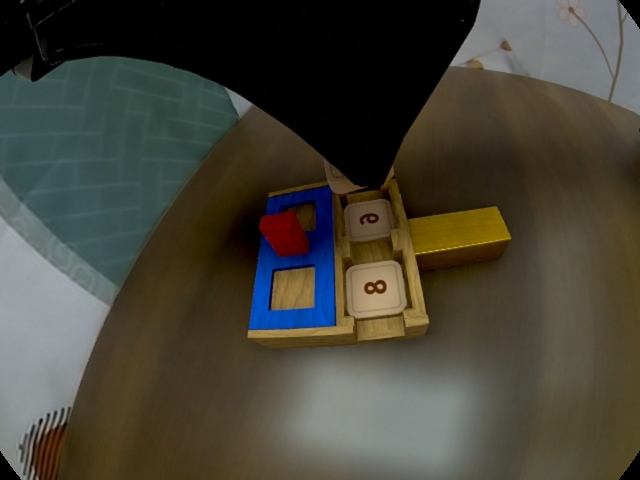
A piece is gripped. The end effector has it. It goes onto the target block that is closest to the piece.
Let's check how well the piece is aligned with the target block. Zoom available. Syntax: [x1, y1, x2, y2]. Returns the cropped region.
[270, 130, 420, 280]
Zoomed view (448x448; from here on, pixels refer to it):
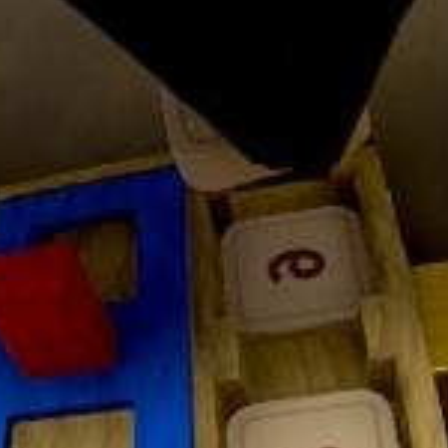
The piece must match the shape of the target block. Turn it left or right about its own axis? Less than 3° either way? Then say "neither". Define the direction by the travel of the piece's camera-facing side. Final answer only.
left
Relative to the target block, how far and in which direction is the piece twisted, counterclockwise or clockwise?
It's twisted 5° counterclockwise.
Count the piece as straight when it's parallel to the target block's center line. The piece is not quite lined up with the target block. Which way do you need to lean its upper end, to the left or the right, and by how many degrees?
To the right, 4°
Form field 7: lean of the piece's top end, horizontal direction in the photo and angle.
Left, 4°
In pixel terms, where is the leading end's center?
[264, 112]
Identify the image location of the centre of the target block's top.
[295, 265]
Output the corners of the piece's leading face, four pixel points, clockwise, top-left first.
[167, 85], [329, 37], [379, 147], [188, 202]
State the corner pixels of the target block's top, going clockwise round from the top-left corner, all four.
[217, 222], [357, 199], [383, 315], [225, 339]
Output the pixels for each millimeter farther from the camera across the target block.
4.2
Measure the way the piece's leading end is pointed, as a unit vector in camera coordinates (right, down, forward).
[0.32, 0.54, 0.78]
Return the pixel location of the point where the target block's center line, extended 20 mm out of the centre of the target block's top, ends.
[281, 191]
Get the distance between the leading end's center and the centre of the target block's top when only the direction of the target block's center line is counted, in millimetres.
37.5 mm
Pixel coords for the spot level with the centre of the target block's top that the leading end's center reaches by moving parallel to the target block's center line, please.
[294, 266]
